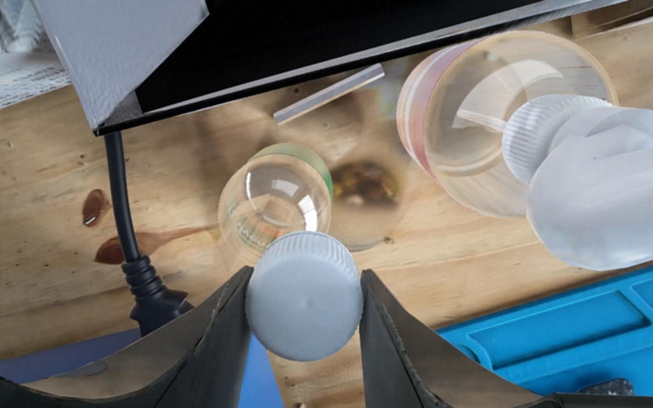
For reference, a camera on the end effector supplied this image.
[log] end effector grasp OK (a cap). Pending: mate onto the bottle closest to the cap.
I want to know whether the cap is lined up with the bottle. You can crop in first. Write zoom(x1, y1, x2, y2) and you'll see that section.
zoom(190, 70, 490, 370)
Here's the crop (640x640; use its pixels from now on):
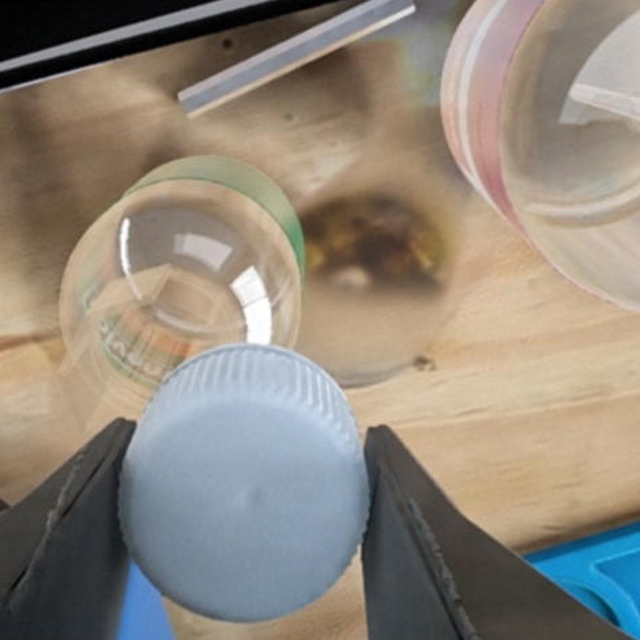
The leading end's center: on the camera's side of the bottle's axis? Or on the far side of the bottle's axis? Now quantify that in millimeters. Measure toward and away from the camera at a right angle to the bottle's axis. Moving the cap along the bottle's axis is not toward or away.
3.4 mm to the far side
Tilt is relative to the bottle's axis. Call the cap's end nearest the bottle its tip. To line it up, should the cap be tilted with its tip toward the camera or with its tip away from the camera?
Tilt it 5.0° with its tip toward the camera.
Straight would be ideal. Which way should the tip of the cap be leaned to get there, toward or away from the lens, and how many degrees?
Toward the lens, 5.0°
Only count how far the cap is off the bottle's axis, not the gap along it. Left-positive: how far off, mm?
-17.2 mm
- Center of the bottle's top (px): (145, 381)
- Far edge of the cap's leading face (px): (219, 550)
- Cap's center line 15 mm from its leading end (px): (245, 486)
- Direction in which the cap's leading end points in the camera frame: [-0.01, -0.16, 0.99]
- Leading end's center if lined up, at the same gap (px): (138, 396)
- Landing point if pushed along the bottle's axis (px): (251, 432)
